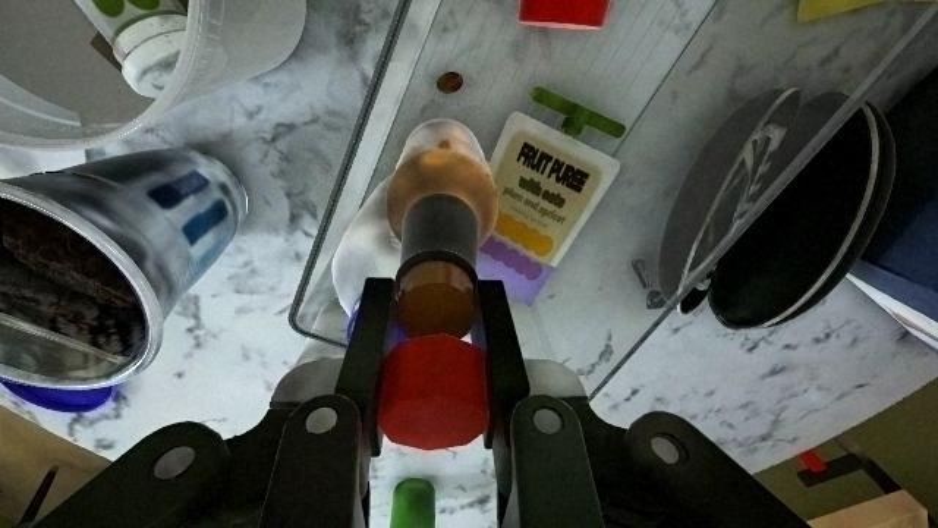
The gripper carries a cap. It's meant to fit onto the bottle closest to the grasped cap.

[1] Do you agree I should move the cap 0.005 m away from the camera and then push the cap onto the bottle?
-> No. That move goes the wrong way. Swing the cap's tail end 11° towards the camera, pivoting on its leading end. Move the cap 0.005 m towards the camera. Then guide it straight on.

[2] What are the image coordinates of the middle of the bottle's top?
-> (435, 316)

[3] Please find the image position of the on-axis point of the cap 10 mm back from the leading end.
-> (435, 407)

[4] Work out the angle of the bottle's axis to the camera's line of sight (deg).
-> 37°

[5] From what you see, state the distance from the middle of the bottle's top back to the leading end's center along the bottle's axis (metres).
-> 0.013 m

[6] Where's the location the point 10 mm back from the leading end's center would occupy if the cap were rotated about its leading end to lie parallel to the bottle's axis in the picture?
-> (435, 402)

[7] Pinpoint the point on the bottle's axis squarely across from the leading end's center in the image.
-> (435, 351)

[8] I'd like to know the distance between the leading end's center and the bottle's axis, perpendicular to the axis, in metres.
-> 0.005 m
